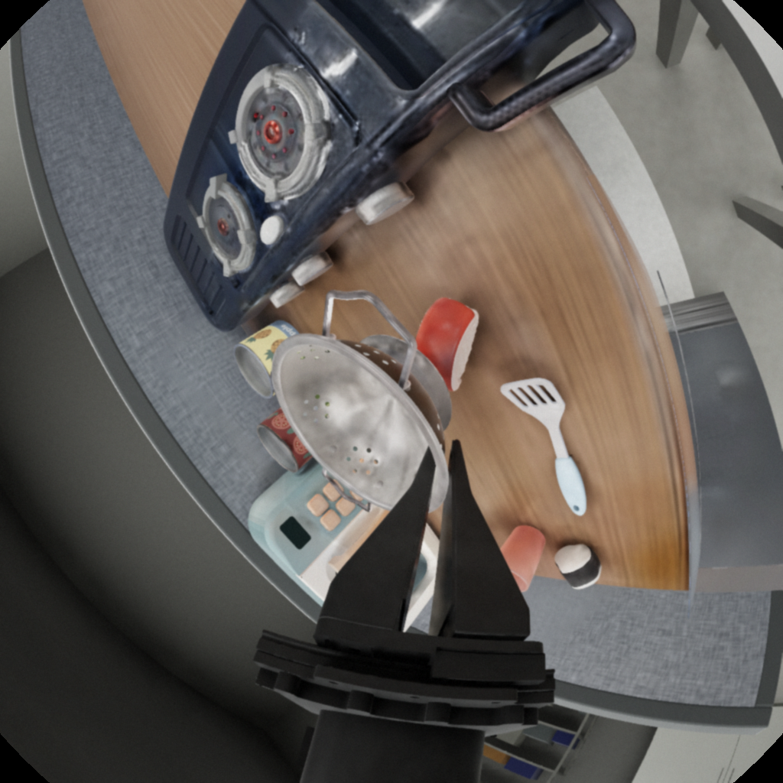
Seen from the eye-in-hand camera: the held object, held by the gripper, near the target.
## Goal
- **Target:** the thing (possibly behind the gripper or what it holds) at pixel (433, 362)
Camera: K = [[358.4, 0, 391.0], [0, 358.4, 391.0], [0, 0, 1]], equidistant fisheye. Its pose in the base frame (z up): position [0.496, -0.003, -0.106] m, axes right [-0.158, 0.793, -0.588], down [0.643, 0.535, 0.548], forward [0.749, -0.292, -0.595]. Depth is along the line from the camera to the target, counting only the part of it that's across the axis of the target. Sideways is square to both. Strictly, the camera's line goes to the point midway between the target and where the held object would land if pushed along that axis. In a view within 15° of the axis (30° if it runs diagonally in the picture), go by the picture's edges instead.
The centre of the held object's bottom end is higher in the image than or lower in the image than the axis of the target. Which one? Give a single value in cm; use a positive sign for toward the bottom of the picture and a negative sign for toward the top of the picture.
-0.25
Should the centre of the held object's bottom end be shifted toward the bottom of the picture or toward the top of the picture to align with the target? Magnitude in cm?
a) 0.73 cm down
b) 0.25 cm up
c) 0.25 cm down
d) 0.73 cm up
c
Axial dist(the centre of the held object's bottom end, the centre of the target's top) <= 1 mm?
No
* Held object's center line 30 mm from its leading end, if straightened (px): (359, 425)
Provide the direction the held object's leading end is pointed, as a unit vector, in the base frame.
[0.00, 0.00, -1.00]
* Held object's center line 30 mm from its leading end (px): (360, 426)
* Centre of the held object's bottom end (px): (398, 389)
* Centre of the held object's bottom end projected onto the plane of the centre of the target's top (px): (435, 354)
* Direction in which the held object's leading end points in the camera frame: [0.59, -0.55, 0.59]
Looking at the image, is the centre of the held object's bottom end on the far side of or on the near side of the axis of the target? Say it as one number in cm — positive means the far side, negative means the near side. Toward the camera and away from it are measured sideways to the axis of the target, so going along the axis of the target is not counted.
-0.46
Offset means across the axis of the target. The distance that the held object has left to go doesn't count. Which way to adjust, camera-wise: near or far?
Far.
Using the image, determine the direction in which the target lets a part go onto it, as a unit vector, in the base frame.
[0.00, 0.00, -1.00]
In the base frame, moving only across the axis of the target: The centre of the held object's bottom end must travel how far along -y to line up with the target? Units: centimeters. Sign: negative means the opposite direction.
-0.07
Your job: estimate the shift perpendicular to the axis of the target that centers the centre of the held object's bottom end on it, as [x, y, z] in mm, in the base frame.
[5.2, 0.7, 0.0]
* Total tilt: 0.2 deg
